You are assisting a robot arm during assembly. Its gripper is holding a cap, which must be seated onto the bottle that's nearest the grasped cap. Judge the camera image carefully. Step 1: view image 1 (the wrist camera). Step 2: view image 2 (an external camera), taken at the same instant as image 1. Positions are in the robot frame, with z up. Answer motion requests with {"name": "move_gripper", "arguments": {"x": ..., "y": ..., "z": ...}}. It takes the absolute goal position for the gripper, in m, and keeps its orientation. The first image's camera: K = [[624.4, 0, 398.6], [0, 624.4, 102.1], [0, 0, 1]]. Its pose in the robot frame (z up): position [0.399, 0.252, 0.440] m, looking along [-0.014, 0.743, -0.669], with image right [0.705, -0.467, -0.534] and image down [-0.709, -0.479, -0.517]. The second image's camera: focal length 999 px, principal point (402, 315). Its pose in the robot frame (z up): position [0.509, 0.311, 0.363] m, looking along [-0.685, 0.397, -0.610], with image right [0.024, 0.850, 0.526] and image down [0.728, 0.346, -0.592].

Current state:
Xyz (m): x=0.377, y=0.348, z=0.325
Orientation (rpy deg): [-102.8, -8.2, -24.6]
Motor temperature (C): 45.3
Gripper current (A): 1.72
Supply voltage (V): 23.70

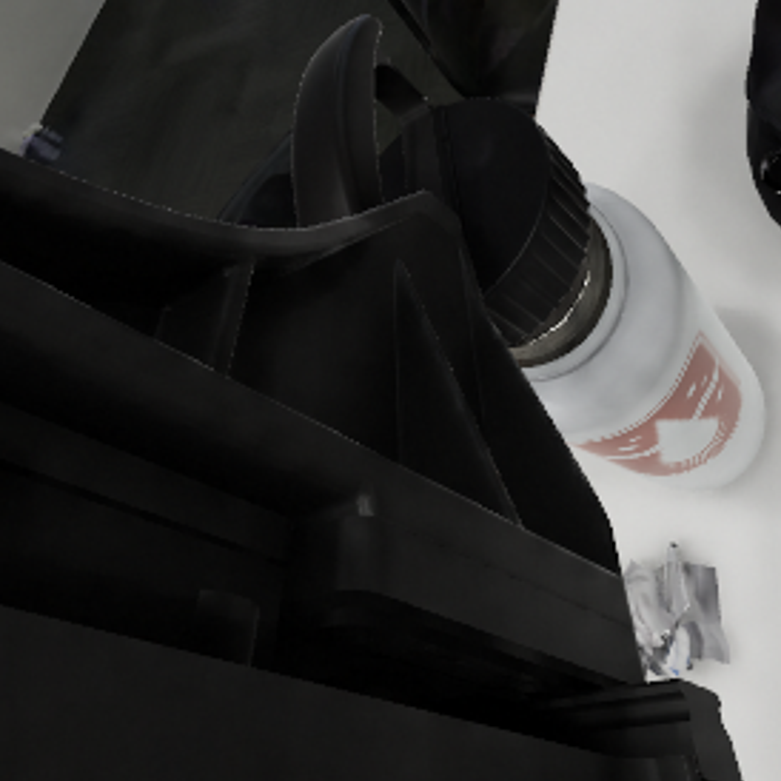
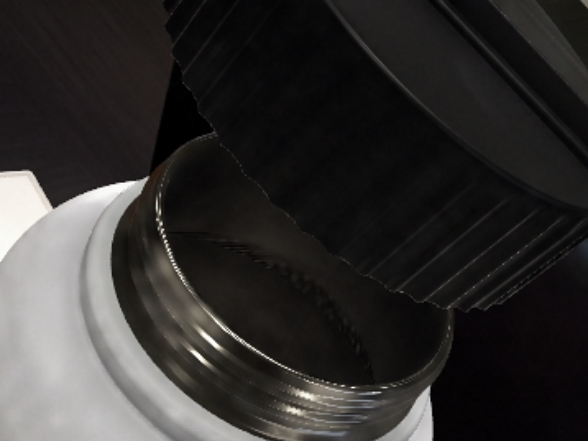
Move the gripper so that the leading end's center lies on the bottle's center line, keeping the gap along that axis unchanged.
{"name": "move_gripper", "arguments": {"x": 0.376, "y": 0.355, "z": 0.325}}
